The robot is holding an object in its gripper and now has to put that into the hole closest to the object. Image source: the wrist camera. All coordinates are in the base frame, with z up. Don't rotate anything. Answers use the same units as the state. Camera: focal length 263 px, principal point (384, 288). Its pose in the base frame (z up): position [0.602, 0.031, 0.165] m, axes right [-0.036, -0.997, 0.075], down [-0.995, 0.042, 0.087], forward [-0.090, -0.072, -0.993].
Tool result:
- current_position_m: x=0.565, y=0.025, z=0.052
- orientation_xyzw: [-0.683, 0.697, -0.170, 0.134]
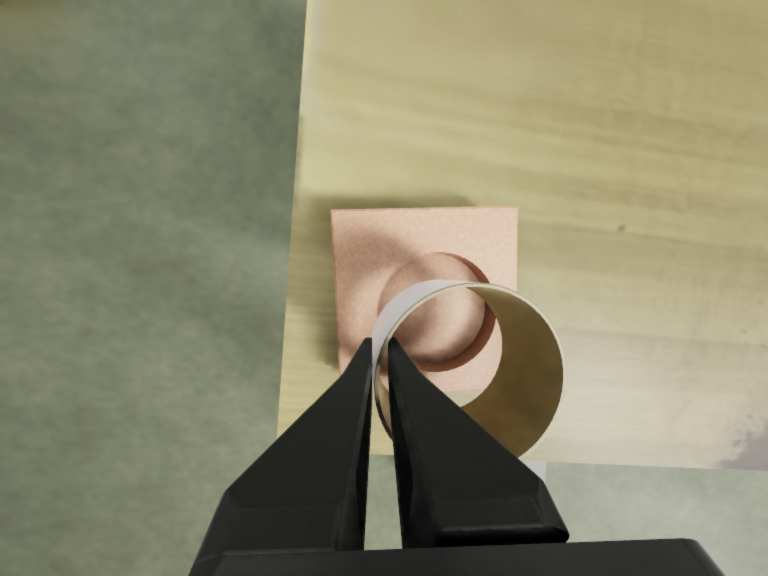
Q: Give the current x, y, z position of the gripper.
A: x=0.565, y=0.025, z=0.052
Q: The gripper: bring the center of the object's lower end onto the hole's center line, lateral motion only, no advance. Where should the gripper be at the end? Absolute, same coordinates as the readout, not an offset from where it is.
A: x=0.581, y=0.019, z=0.052
